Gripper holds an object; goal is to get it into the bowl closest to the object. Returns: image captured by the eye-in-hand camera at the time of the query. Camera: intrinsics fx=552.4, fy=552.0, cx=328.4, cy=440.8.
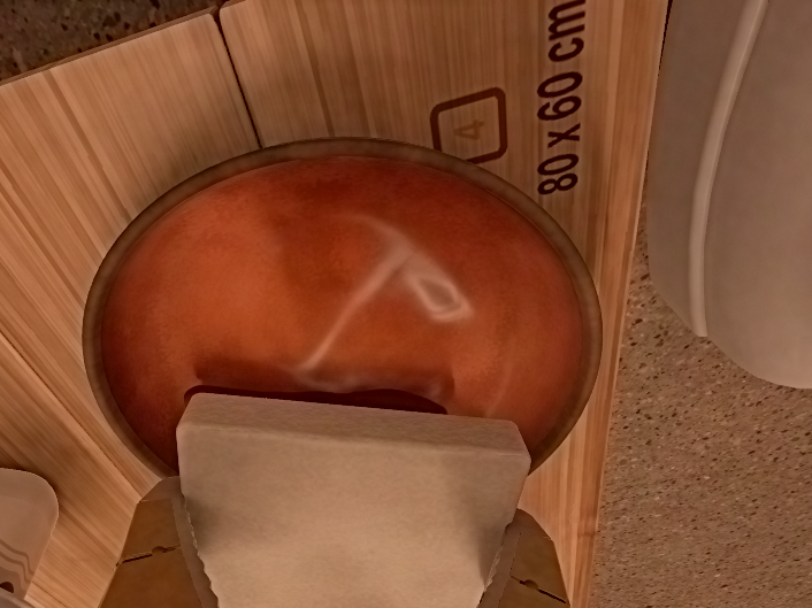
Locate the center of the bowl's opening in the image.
[338, 401]
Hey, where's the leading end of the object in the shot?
[345, 505]
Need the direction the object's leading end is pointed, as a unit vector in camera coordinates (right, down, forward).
[0.04, -0.56, 0.82]
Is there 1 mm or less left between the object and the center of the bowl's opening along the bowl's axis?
no
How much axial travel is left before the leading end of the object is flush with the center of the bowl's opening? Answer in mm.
63.0 mm
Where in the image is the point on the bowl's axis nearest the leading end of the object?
[336, 527]
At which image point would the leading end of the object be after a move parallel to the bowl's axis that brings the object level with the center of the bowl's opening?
[345, 378]
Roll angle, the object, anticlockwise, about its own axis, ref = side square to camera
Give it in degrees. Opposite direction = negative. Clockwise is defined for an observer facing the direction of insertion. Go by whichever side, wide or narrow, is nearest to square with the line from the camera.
-4.4
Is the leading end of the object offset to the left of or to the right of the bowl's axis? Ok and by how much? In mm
right, 2.8 mm
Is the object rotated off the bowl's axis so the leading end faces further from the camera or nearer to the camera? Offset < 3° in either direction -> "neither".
further
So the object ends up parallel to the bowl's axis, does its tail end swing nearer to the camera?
no
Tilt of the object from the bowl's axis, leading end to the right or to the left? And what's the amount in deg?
right, 1.0°
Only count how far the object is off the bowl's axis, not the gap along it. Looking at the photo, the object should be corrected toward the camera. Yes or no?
No
